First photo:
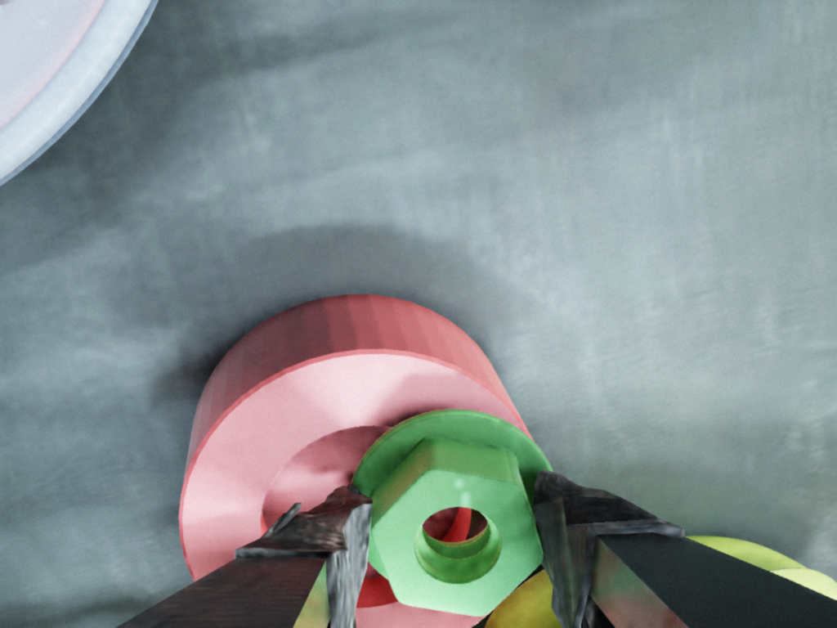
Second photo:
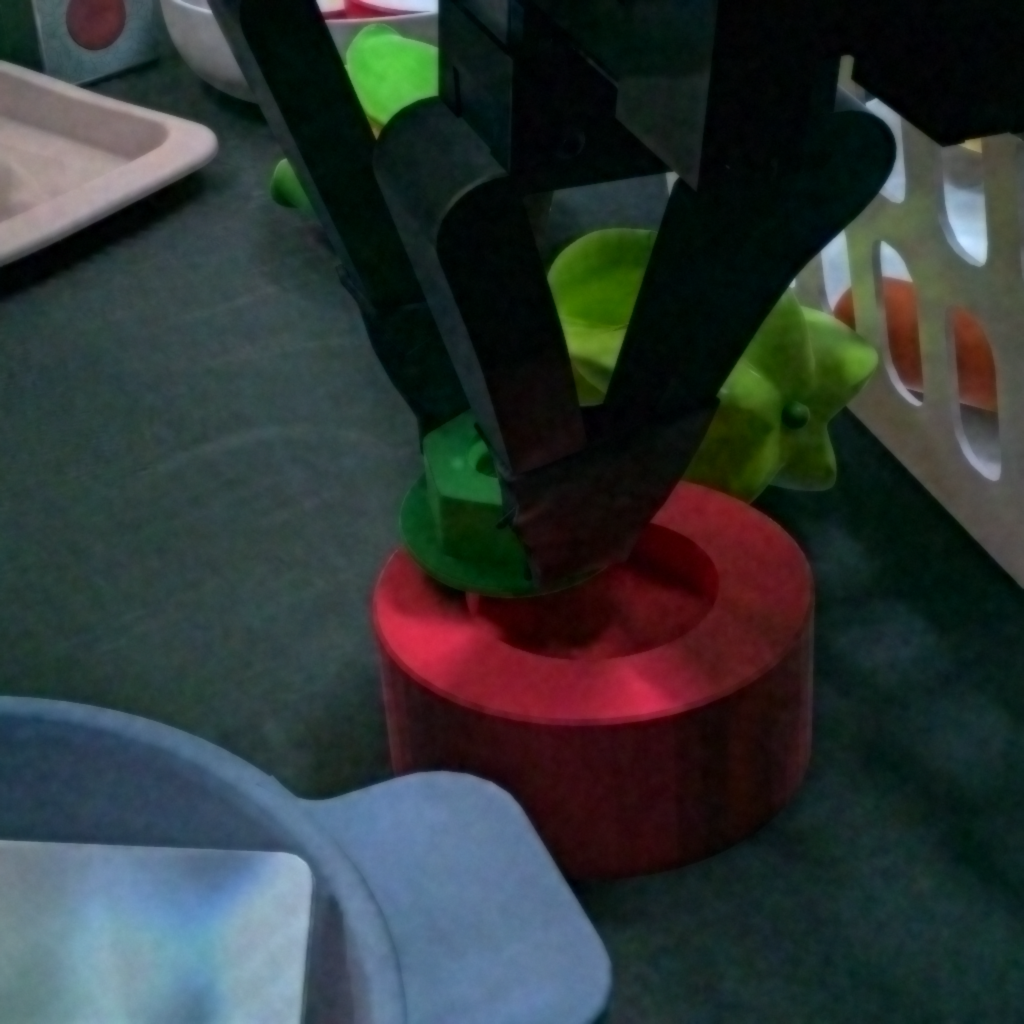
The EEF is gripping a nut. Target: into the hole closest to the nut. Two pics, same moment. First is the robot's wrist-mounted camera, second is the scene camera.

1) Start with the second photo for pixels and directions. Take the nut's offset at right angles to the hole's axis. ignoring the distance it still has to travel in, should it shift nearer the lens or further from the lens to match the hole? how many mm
nearer the lens, 10.8 mm
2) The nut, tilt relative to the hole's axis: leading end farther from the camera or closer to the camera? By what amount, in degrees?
8° farther
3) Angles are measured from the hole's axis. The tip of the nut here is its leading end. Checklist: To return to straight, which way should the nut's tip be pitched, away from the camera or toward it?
The tip should be pitched 8° toward the camera.
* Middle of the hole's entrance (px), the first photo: [367, 520]
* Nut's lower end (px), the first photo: [452, 502]
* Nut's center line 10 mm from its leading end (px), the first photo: [456, 534]
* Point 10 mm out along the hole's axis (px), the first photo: [373, 555]
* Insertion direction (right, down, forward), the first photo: [-0.15, -0.35, 0.93]
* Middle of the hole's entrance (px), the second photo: [591, 584]
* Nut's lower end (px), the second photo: [518, 520]
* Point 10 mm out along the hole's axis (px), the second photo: [588, 524]
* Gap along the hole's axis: 4.6 mm
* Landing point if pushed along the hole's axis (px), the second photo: [520, 547]
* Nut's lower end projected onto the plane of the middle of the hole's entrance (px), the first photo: [447, 488]
